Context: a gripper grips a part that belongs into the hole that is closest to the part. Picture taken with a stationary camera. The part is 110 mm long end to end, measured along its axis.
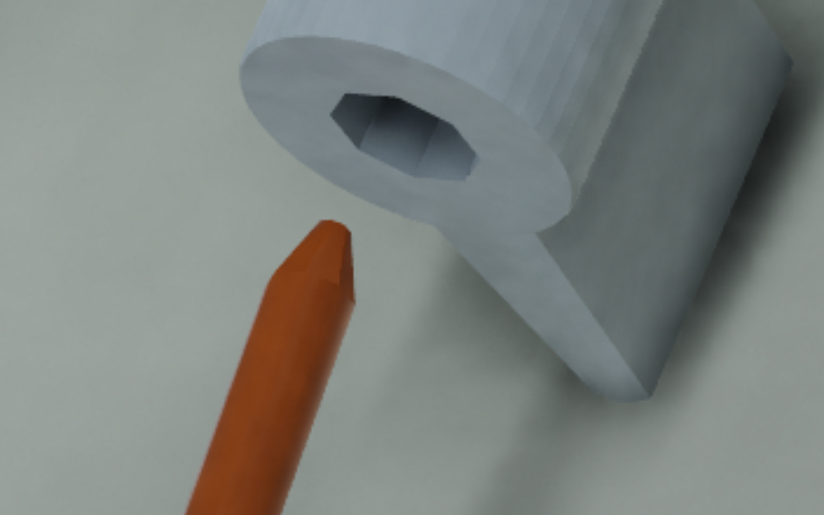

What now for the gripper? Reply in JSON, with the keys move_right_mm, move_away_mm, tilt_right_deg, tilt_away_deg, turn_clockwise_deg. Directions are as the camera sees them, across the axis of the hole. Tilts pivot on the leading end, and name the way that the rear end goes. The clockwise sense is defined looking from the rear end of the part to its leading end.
{"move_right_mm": 2.1, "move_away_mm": 3.0, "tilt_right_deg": -4, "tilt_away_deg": 5, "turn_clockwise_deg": 0}
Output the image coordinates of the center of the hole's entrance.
(405,137)
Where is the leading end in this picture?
(333,229)
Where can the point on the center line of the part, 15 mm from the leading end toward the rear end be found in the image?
(274,396)
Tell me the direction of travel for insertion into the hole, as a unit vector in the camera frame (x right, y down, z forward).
[0.37, -0.83, 0.41]
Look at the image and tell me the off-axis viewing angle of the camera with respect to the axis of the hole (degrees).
65
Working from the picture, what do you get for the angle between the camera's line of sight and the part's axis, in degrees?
61
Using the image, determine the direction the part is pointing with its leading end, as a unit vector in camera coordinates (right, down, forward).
[0.30, -0.82, 0.48]
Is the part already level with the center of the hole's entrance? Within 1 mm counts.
No
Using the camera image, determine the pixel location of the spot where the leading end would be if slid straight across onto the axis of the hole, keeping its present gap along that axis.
(352,255)
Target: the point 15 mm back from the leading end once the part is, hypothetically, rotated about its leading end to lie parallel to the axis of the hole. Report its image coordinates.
(258,398)
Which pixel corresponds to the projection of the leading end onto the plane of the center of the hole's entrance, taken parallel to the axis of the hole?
(386,110)
